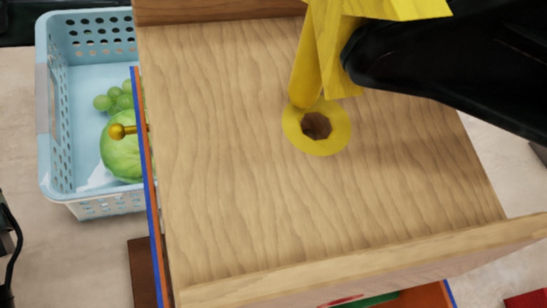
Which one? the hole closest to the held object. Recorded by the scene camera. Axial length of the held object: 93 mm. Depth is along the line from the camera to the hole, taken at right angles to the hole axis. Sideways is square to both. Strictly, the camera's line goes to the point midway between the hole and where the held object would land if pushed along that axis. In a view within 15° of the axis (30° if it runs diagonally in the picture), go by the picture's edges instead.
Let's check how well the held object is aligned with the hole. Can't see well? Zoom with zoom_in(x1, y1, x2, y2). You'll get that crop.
zoom_in(230, 30, 380, 180)
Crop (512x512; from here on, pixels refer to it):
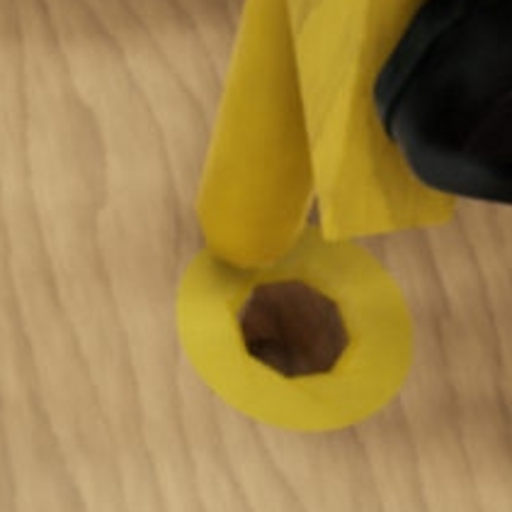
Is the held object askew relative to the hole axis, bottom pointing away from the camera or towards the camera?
Towards
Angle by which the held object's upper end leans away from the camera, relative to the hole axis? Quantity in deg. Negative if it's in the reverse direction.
2.3
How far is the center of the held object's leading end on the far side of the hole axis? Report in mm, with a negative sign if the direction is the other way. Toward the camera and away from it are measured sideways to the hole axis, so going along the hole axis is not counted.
5
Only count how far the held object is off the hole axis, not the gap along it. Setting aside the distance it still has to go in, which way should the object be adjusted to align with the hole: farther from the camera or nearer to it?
Nearer
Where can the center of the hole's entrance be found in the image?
(296, 321)
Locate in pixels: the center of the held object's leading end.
(243, 235)
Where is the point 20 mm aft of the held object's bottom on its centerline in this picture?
(284, 96)
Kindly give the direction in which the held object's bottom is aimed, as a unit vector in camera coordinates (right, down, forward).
[-0.13, 0.51, 0.85]
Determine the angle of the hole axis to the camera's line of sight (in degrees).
34.3
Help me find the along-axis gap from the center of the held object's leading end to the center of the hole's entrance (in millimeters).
3
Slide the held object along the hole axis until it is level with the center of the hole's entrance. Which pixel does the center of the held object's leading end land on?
(237, 251)
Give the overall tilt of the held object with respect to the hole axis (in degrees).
4.0
